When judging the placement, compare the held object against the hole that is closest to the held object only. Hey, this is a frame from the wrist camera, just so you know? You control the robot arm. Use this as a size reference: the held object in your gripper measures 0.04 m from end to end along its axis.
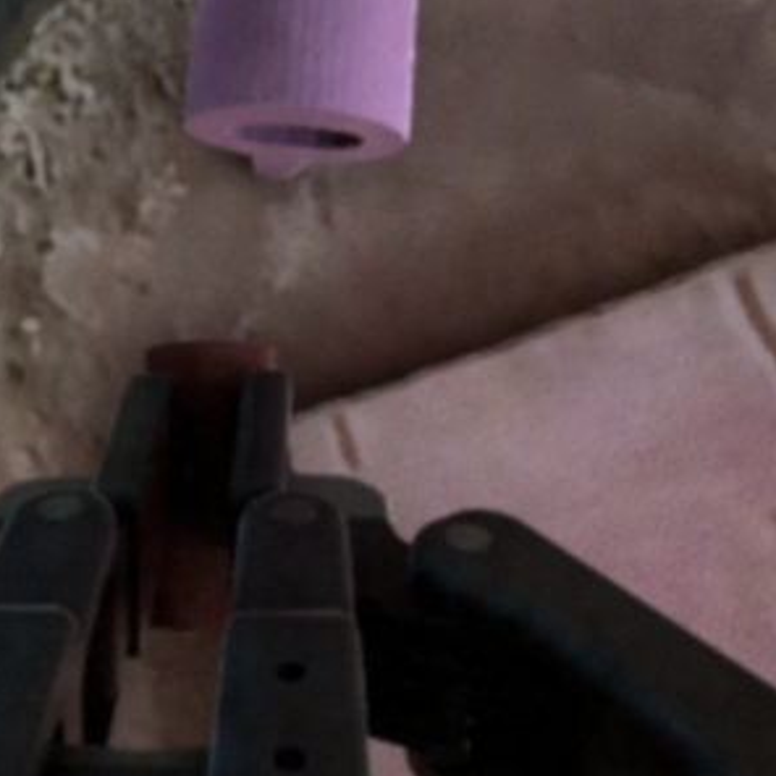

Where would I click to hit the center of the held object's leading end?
(209, 343)
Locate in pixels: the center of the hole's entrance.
(294, 136)
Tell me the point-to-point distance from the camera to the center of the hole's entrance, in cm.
17.9 cm
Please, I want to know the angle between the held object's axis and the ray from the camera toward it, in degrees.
84
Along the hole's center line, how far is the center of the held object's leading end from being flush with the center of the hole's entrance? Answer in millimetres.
35.9 mm
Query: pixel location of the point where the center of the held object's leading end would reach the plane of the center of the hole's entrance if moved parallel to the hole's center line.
(232, 120)
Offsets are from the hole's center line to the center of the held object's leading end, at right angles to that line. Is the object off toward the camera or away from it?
toward
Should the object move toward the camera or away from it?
away
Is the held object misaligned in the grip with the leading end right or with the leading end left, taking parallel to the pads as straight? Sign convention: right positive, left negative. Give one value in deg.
-1
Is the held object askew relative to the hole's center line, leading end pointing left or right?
left
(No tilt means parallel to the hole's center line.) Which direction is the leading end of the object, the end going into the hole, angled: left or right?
left
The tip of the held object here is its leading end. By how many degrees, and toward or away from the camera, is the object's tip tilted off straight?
3 degrees, away from the camera.
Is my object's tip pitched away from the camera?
Yes.
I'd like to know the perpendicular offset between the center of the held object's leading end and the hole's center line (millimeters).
12.8
